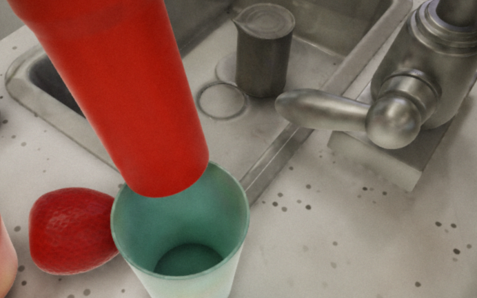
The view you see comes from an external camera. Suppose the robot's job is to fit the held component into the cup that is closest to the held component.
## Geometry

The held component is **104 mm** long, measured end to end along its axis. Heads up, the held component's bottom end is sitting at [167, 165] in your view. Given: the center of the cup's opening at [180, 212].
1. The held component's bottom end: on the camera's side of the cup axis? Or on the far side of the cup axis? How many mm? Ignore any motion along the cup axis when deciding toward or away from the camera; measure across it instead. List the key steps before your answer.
Leading end at [167, 165], cup at [180, 212]
Gap along the axis ≈ 5.5 mm
Pushed straight in, it lands at [169, 173]
Its miss has a component of 39.4 px away from the camera
Scale that way ≈ 2.4 px/mm
Offset = 39.4 / 2.4 = 16.4 mm
So: Far side, 16.4 mm
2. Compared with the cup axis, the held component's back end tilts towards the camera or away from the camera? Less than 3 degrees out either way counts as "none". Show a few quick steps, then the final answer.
If it were straight, the held component would be seen about 35° from end-on
It's seen about 47° from end-on
Its back end leans 47 - 35 = 12° away from the camera, so its leading end points towards the camera
So: Away
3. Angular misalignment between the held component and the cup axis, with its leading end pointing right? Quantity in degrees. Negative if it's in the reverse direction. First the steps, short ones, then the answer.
Leading end at [167, 165]
50 mm back along its center line: [113, 44]
If it were straight, that would be at [149, 58]
The difference has a component of 34.5 px left
At about 3.74 px/mm, that's 34.5 / 3.74 = 9.2 mm
Its back end leans asin(9.2 / 50) = 11° that way, so its leading end points right
So: 11
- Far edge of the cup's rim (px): [171, 158]
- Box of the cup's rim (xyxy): [113, 158, 246, 275]
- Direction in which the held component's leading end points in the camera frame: [0.21, 0.68, 0.70]
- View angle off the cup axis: 29 degrees
